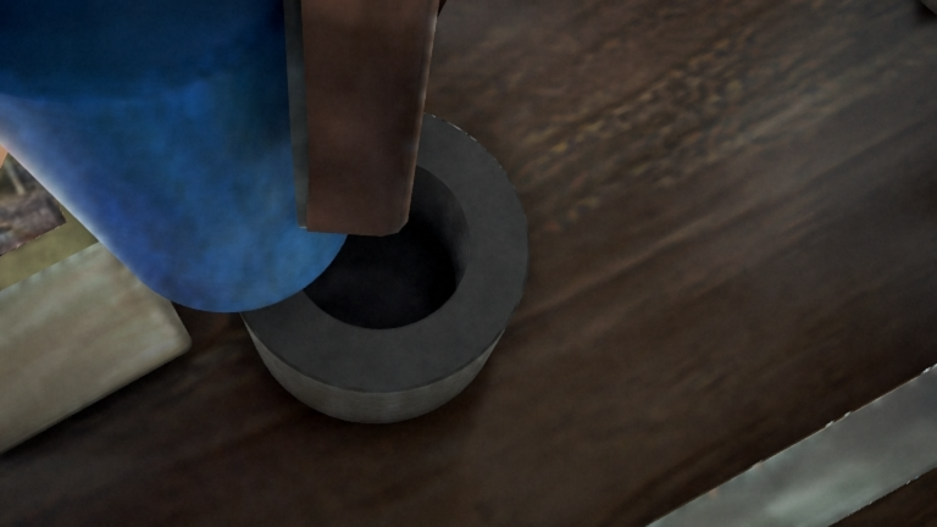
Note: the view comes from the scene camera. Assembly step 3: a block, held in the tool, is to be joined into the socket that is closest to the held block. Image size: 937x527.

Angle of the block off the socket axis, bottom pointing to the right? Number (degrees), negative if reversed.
1
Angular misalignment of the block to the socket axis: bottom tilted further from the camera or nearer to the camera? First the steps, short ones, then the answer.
If it were straight, the block would be seen about 24° from end-on
It's seen about 20° from end-on
Its tail end leans 24 - 20 = 4° nearer to the camera, so its bottom points further from the camera
Answer: Further
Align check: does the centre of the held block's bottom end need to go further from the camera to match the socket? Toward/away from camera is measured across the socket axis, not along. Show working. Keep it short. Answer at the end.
Bottom at (232, 192), socket at (379, 240)
Gap along the axis ≈ 41.6 mm
Pushed straight in, it lands at (266, 292)
Its miss has a component of 38.5 px nearer to the camera
Scale that way ≈ 5.88 px/mm
Offset = 38.5 / 5.88 = 6.5 mm
Answer: Yes
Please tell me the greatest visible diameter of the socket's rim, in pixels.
183
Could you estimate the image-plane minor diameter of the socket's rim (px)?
171
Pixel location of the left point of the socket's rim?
(287, 251)
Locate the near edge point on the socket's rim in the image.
(392, 328)
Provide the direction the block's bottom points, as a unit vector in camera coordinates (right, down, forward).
[-0.11, 0.24, 0.96]
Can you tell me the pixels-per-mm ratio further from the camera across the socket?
5.7
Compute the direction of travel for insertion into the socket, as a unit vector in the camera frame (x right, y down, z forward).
[-0.11, 0.31, 0.94]
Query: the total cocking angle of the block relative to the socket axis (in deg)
4
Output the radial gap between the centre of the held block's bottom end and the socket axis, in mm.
20.1
